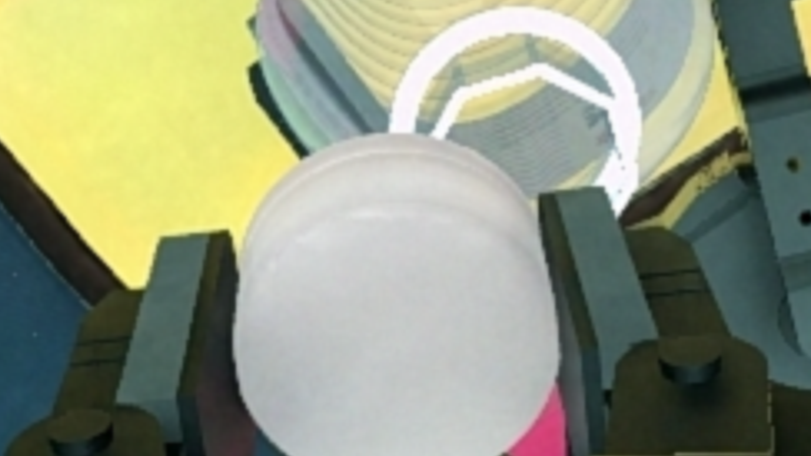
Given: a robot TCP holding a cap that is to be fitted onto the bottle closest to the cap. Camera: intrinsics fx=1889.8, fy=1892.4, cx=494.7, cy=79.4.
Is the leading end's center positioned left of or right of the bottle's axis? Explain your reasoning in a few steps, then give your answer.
Leading end at [394, 272], bottle at [528, 172]
Gap along the axis ≈ 26.5 mm
Pushed straight on, it lands at [383, 182]
Its miss has a component of 143.4 px left
Scale that way ≈ 8.51 px/mm
Offset = 143.4 / 8.51 = 16.9 mm
Final answer: left
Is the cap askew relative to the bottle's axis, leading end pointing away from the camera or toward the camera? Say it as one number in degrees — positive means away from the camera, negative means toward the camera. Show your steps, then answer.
If it were straight, the cap would be seen about 23° from end-on
It's seen about 28° from end-on
Its back end leans 28 - 23 = 5° away from the camera, so its leading end points toward the camera
Final answer: -5
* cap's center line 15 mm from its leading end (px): [397, 346]
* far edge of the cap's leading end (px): [425, 400]
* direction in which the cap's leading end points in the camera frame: [-0.07, -0.39, 0.92]
